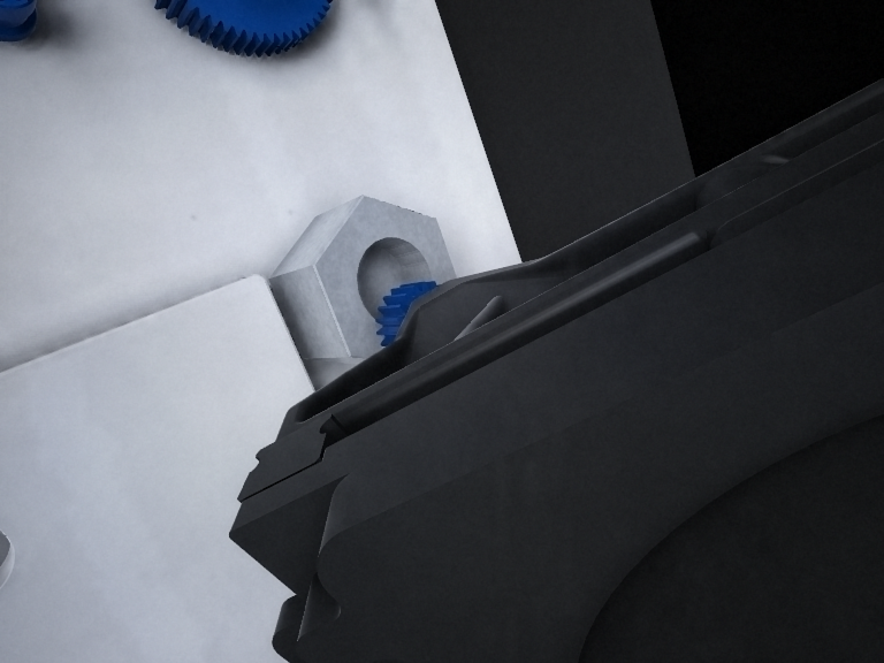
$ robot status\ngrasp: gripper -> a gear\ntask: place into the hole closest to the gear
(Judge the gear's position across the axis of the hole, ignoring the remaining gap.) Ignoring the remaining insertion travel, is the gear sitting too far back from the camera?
Yes.
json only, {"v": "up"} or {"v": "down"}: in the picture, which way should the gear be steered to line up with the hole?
{"v": "up"}
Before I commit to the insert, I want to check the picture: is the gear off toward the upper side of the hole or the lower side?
It's off toward the lower side in the picture.
